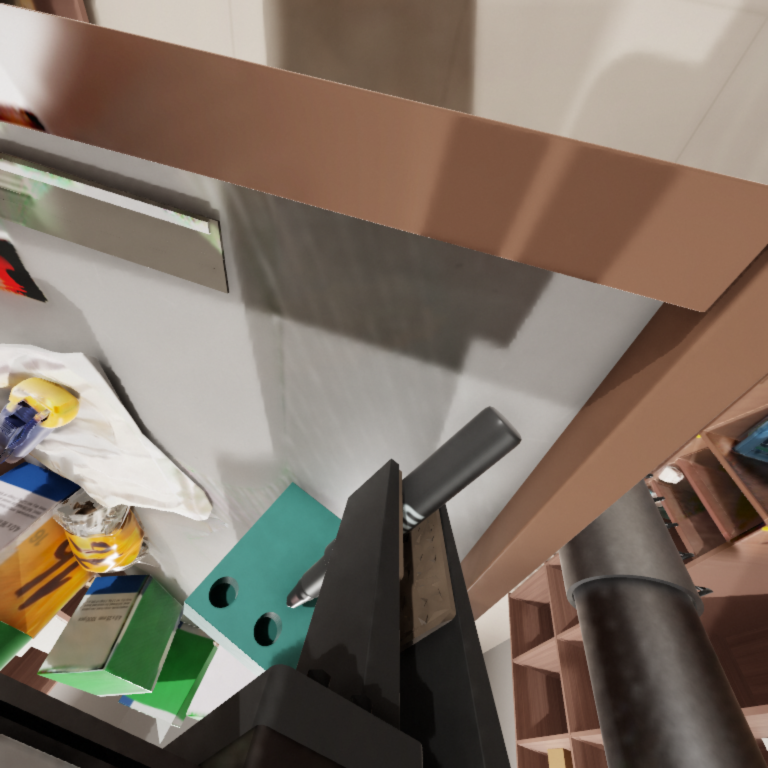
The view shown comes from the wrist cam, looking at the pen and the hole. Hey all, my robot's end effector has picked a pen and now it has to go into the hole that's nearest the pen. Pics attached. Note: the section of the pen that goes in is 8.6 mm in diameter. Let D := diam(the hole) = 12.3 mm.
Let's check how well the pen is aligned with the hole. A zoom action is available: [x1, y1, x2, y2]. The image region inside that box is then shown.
[230, 560, 350, 680]
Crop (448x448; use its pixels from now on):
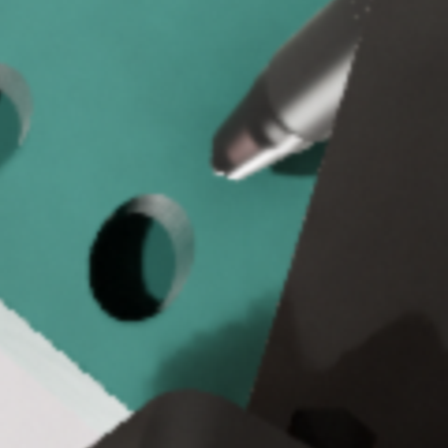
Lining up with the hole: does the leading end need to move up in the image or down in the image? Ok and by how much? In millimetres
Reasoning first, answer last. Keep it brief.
Leading end at (215, 165), hole at (142, 256)
Gap along the axis ≈ 15.1 mm
Pushed straight in, it lands at (189, 191)
Its miss has a component of 68.4 px up in the image
Scale that way ≈ 10.18 px/mm
Offset = 68.4 / 10.18 = 6.7 mm
Final answer: Down, 6.7 mm
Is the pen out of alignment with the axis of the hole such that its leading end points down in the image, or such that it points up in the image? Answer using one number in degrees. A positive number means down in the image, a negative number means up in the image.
16
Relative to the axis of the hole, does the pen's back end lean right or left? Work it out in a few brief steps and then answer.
Leading end at (215, 165)
20 mm back along its center line: (319, 78)
If it were straight, that would be at (256, 124)
The difference has a component of 58.8 px right
At about 8.94 px/mm, that's 58.8 / 8.94 = 6.6 mm
Its back end leans asin(6.6 / 20) = 19° that way, so its leading end points left
Final answer: Right
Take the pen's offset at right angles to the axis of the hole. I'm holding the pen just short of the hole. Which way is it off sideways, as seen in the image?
Right.
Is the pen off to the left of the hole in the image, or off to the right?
It's off to the right.
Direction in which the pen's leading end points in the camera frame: [-0.67, 0.69, 0.28]
